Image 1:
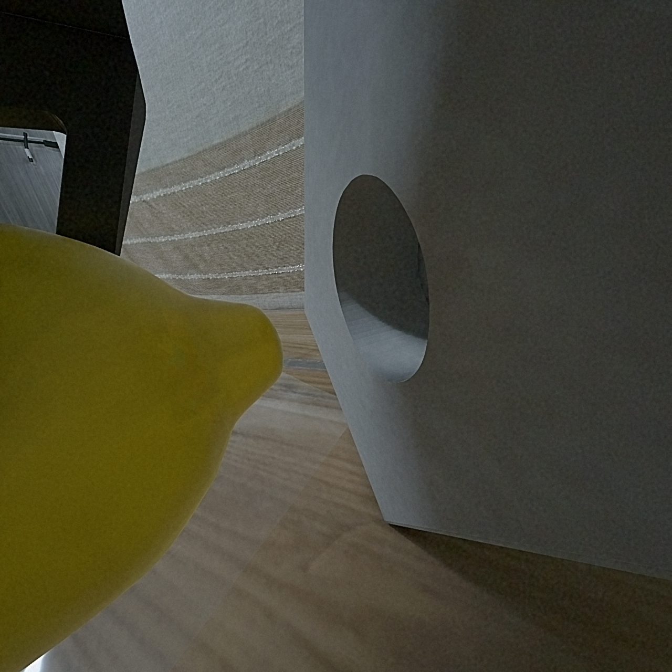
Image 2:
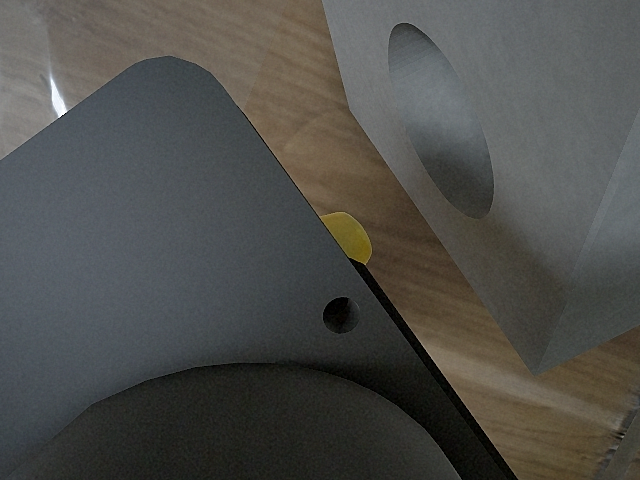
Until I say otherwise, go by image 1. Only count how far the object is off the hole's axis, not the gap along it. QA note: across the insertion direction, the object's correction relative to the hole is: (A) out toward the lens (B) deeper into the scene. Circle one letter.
B
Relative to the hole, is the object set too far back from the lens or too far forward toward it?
Too far forward toward the lens, 17.2 mm.
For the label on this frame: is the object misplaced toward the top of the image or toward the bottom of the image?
Bottom
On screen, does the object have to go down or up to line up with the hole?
Up
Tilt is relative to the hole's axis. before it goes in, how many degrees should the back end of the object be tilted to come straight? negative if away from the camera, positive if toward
-9.7°
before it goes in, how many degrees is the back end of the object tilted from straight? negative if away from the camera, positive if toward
+9.7°
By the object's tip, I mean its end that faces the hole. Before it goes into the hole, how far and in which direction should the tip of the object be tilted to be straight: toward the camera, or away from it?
9.7° toward the camera
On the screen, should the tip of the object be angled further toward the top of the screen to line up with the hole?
No
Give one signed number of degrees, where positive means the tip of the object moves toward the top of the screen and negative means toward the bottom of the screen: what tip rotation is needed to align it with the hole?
-4.1
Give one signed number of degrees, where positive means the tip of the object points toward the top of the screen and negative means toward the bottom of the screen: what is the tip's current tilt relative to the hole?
4.1
